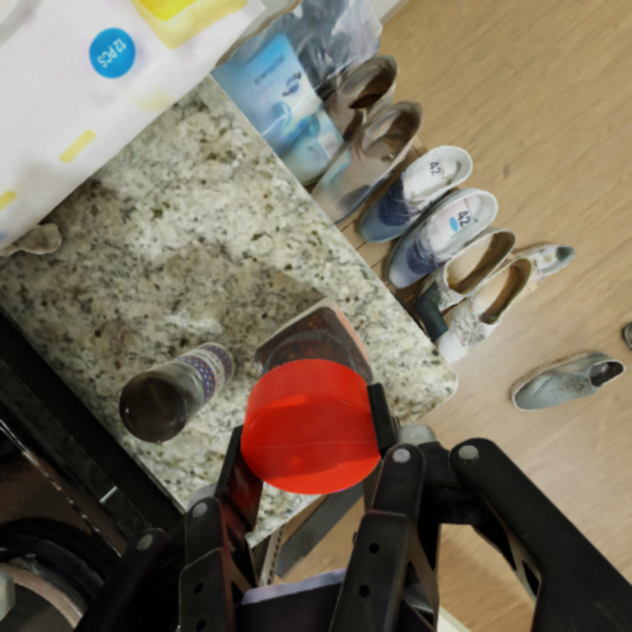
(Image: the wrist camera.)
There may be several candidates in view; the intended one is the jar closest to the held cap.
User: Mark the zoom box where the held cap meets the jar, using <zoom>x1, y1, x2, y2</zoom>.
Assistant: <zoom>160, 270, 420, 530</zoom>
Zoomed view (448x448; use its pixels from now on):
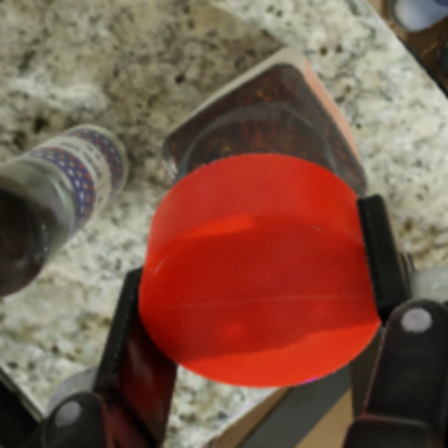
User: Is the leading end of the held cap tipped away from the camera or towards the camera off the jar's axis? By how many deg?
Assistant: Towards, 20.9°
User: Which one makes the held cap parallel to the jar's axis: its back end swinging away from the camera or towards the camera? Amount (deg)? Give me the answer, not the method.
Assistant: Towards, 20.9°
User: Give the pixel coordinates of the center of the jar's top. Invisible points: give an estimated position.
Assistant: (255, 204)
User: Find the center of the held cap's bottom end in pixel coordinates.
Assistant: (260, 241)
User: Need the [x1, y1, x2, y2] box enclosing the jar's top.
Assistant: [170, 119, 341, 286]
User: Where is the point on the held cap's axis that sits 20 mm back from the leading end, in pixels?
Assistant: (260, 304)
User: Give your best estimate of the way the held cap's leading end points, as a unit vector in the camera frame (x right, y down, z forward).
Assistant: [-0.02, -0.49, 0.87]
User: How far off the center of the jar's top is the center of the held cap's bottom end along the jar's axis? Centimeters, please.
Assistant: 2.7 cm
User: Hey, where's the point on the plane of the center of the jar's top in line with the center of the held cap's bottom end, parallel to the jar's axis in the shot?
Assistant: (267, 207)
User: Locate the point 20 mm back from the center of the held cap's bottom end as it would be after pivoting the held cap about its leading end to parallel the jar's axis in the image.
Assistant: (253, 274)
